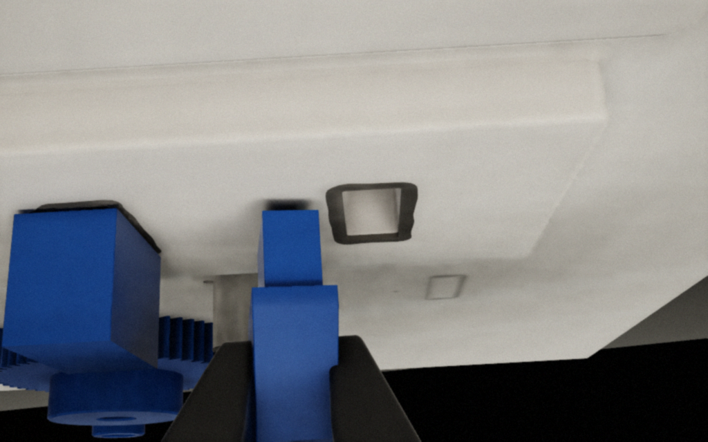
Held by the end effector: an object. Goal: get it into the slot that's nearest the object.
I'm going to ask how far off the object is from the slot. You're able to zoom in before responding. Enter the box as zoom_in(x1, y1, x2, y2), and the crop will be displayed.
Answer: zoom_in(70, 52, 460, 442)
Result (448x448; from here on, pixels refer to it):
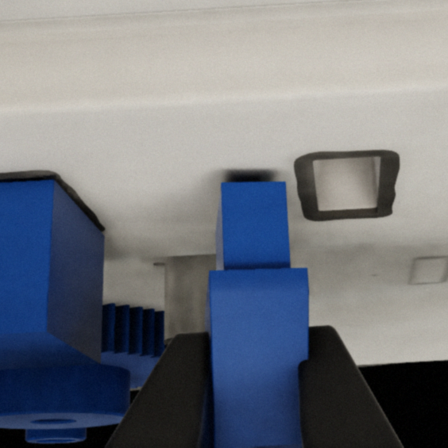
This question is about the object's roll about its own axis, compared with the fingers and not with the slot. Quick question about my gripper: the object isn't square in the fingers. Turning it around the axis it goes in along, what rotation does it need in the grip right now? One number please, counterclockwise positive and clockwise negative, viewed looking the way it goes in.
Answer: 9°
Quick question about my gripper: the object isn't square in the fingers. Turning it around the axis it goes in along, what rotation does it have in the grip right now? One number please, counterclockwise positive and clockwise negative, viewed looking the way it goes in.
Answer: -9°
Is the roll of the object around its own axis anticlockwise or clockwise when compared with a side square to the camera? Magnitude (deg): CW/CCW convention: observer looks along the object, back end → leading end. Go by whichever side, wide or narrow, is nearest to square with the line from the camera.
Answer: 4 degrees clockwise
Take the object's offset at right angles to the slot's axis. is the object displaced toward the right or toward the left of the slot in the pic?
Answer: toward the left
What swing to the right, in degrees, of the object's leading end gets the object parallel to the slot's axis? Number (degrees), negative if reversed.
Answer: 1
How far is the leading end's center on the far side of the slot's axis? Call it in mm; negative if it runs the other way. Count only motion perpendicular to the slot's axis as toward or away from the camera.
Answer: -0.3
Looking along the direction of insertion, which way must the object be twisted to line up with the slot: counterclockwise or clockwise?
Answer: counterclockwise
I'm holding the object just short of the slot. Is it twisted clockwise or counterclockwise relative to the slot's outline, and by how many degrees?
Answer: Clockwise, 10 degrees.
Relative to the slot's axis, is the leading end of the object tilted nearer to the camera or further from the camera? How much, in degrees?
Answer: 0 degrees
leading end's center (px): (247, 209)
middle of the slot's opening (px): (347, 189)
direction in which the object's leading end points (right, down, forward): [-0.07, -0.94, 0.32]
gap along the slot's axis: 2.1 mm
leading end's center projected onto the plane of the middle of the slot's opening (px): (247, 192)
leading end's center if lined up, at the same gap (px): (348, 206)
